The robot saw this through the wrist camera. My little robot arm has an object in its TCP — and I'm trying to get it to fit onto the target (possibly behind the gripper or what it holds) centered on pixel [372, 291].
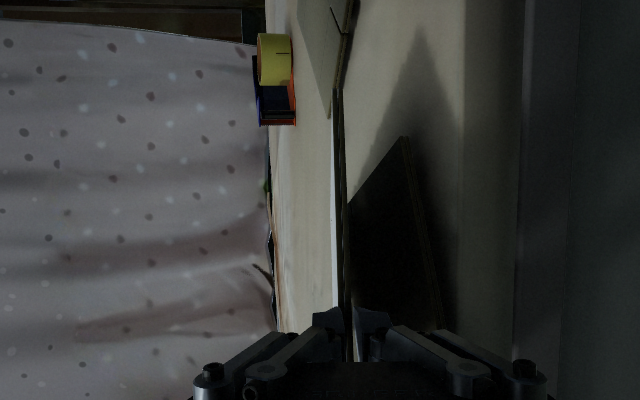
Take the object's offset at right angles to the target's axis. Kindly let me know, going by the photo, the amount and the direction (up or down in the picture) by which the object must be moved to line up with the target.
Down, 15 mm
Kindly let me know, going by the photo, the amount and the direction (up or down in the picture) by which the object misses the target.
Up, 15 mm
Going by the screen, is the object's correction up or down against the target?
The correction is down on the screen.
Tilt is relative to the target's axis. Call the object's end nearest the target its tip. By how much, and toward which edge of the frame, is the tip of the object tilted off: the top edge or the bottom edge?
5° toward the bottom edge
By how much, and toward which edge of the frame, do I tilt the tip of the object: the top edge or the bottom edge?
5° toward the top edge
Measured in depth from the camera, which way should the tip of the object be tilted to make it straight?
Away from the camera
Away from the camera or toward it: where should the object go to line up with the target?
Away from it
